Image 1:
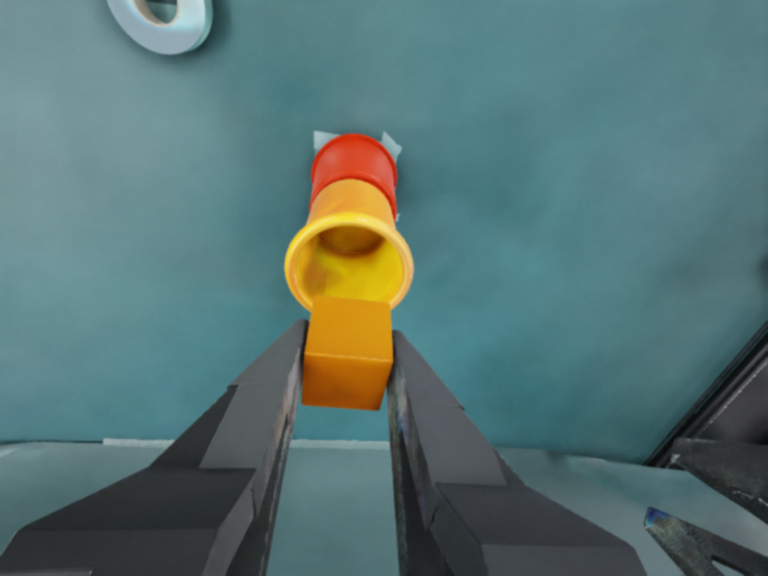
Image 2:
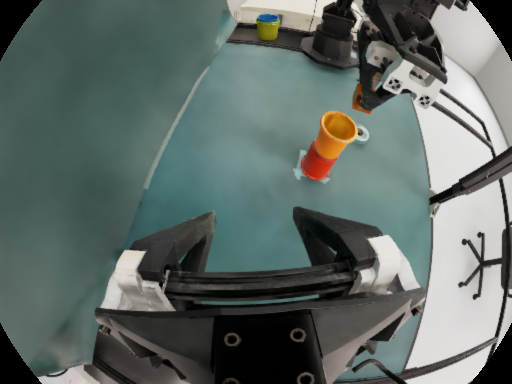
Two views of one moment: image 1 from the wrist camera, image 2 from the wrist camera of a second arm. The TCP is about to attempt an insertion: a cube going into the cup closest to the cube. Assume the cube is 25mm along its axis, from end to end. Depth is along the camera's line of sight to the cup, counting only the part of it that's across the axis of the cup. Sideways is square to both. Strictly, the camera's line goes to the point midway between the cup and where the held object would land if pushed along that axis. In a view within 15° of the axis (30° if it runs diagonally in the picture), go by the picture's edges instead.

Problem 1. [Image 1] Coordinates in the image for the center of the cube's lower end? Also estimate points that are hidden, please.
(348,324)
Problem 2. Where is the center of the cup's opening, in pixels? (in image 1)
(349,275)
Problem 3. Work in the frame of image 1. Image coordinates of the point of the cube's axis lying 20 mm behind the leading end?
(345,371)
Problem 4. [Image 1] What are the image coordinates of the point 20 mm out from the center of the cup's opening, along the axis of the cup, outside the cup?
(348,302)
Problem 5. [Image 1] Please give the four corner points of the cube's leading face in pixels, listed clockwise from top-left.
(314,293), (390,302), (378,352), (310,345)
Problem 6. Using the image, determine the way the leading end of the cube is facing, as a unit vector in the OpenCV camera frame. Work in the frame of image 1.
[-0.02, -0.64, 0.77]
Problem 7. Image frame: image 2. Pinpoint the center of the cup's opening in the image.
(339,125)
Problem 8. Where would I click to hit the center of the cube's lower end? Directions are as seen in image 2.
(361,105)
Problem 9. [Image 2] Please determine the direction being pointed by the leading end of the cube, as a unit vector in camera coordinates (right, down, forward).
[0.08, 0.36, 0.93]
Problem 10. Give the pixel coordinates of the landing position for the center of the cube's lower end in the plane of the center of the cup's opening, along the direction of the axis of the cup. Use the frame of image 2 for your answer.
(347,127)
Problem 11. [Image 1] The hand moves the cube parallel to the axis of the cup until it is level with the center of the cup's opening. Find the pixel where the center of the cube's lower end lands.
(351,252)
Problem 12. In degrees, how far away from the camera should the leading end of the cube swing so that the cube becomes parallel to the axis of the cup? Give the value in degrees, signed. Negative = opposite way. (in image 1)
+4.7
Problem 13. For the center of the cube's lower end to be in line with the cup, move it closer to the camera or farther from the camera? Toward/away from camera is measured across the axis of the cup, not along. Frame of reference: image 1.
farther
